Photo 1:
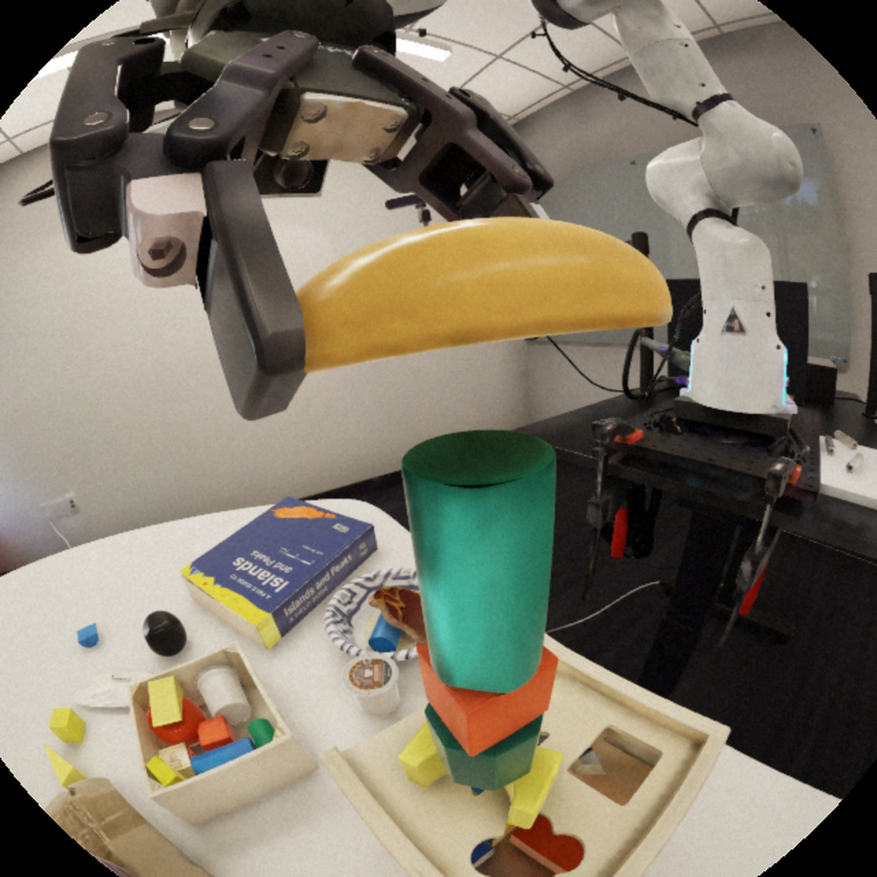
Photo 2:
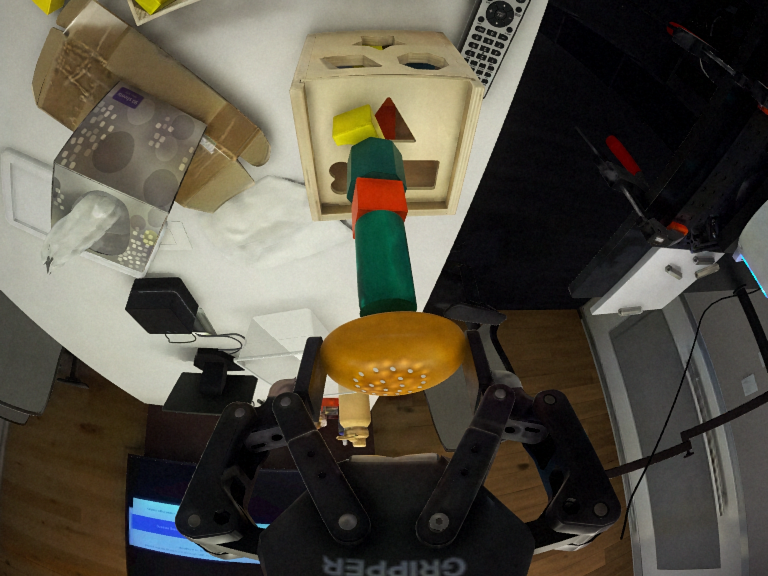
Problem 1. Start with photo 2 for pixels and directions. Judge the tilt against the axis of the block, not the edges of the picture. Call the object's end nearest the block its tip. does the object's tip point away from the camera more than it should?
yes
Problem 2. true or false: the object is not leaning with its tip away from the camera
false
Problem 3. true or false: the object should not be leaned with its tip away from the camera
true
